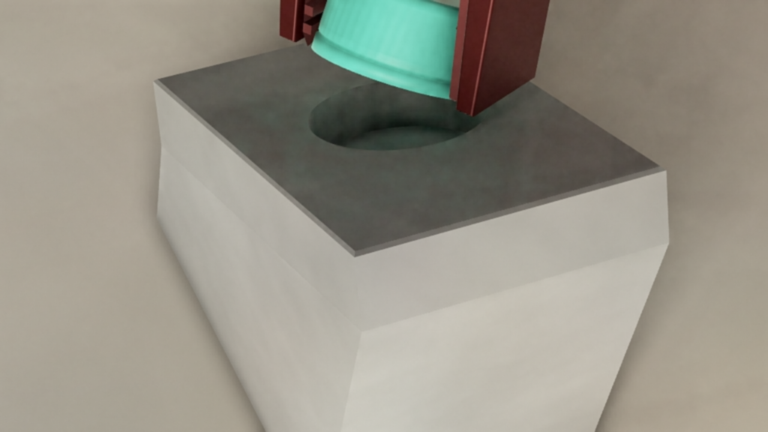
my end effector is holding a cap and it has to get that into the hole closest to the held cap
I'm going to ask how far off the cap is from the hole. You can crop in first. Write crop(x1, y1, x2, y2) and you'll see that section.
crop(260, 0, 580, 320)
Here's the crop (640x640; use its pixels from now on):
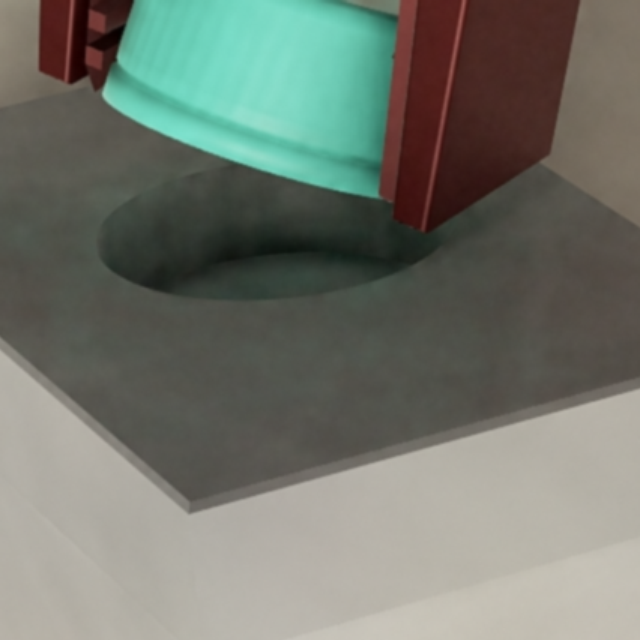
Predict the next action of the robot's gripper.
Swing the cap's rear end 22 deg left and 12 deg to the near side, pivoting on its leading end. Then guide it straight in.
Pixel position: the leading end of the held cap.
(266, 143)
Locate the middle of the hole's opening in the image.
(275, 227)
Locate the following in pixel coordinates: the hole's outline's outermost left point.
(95, 243)
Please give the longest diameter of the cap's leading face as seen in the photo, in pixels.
341 px
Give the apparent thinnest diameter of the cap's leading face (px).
52 px
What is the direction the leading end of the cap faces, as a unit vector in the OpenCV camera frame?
[-0.30, 0.93, 0.20]
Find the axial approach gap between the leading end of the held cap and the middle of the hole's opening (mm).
9.1 mm
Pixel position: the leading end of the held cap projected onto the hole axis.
(268, 141)
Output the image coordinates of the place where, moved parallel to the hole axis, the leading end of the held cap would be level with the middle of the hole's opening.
(273, 229)
